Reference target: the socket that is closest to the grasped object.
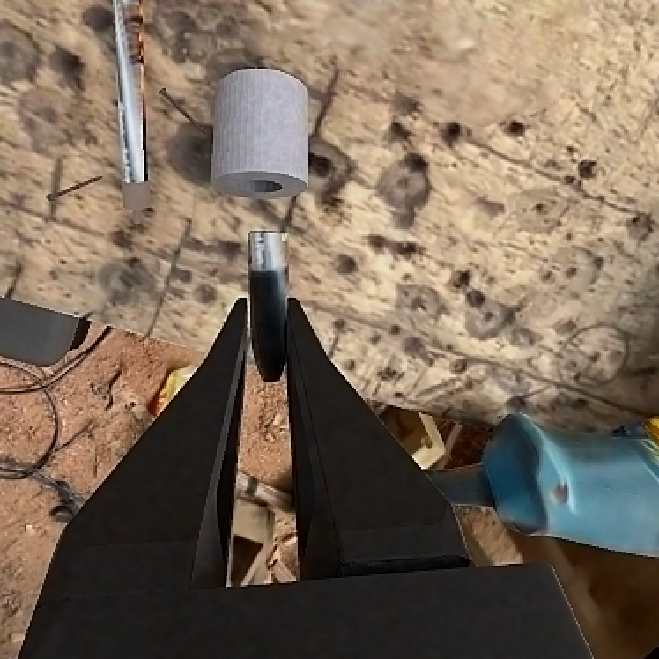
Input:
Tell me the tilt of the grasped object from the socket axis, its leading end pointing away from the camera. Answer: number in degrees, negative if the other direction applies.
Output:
-12

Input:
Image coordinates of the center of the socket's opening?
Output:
(260, 186)

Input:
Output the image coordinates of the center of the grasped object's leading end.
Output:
(269, 231)

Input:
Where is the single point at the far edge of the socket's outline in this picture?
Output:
(260, 192)

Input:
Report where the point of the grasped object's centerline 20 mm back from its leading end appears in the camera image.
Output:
(268, 291)

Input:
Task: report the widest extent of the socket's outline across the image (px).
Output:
44

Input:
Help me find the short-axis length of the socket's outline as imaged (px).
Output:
12

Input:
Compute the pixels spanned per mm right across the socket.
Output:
3.0

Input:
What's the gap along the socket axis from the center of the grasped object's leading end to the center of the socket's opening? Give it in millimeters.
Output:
14.6 mm

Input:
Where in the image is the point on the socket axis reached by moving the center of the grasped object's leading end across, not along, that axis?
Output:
(258, 229)

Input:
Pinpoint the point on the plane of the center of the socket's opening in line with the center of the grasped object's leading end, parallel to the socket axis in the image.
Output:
(269, 189)
